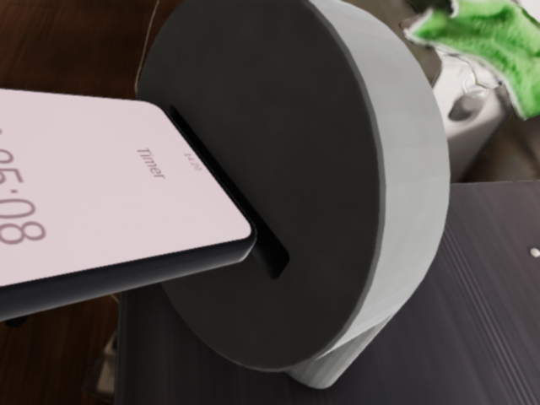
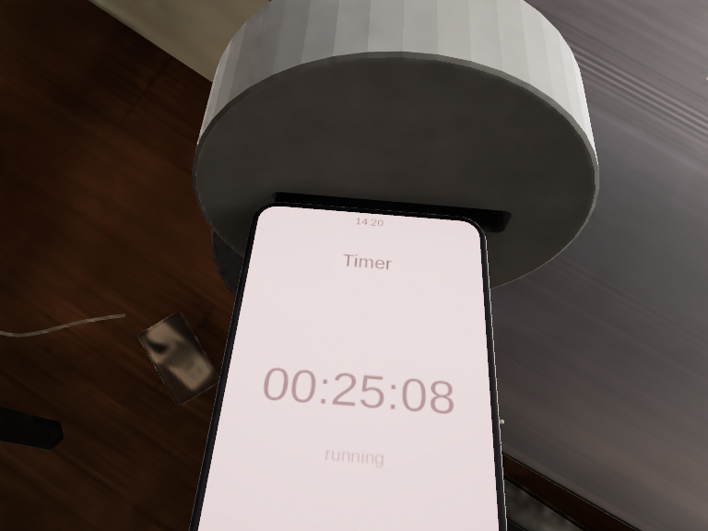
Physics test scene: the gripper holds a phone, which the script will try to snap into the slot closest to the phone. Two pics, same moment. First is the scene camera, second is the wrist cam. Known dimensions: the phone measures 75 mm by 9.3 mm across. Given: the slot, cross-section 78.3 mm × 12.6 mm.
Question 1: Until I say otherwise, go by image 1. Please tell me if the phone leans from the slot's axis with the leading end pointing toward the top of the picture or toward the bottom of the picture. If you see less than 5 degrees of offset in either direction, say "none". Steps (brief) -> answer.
Leading end at (203, 171)
50 mm back along its center line: (50, 178)
If it were straight, that would be at (49, 186)
The difference has a component of 7.4 px toward the top of the picture
At about 3.77 px/mm, that's 7.4 / 3.77 = 2.0 mm
Its tail end leans asin(2.0 / 50) = 2° that way, so its leading end points toward the bottom of the picture
=> none
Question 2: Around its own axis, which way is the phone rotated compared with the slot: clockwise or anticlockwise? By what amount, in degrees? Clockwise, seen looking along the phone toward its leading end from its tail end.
1 degree anticlockwise
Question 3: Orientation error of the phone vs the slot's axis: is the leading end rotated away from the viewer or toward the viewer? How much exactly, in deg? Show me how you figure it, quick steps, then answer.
If it were straight, the phone would be seen about 55° from end-on
It's seen about 54° from end-on
Its tail end leans 55 - 54 = 1° toward the viewer, so its leading end points away from the viewer
=> 1 degree away
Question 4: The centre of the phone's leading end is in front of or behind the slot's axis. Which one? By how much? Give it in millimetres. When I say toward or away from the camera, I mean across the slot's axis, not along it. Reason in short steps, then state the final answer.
Image 1: leading end at (203, 171), slot at (217, 183)
Image 2: leading end at (369, 215), slot at (390, 212)
Let g be the gap along the axis, d the offset away from image 1's camera, and s the offset downward in image 1
s ≈ -4.5 mm
In image 1 it looks 4.2 mm out along the axis: 0.81 g + 0.59 d + 0.01 s = 4.2
In image 2 it looks -6.9 mm across the axis (right is positive): -0.77 d + 0.64 s = -6.9
Solving: g = 1.4 mm, d = 5.2 mm
=> 5.2 mm behind
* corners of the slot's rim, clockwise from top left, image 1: (170, 101), (292, 257), (274, 283), (161, 129)
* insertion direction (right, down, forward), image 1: [0.72, -0.13, 0.68]
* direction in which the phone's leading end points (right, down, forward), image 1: [0.70, -0.09, 0.71]
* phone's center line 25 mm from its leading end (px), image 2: (365, 279)
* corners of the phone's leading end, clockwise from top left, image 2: (267, 198), (473, 215), (467, 231), (269, 216)
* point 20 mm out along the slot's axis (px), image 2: (388, 264)
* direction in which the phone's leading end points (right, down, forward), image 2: [0.06, -0.83, 0.55]
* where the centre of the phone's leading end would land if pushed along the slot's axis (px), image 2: (369, 212)
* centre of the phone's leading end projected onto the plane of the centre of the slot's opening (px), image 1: (206, 171)
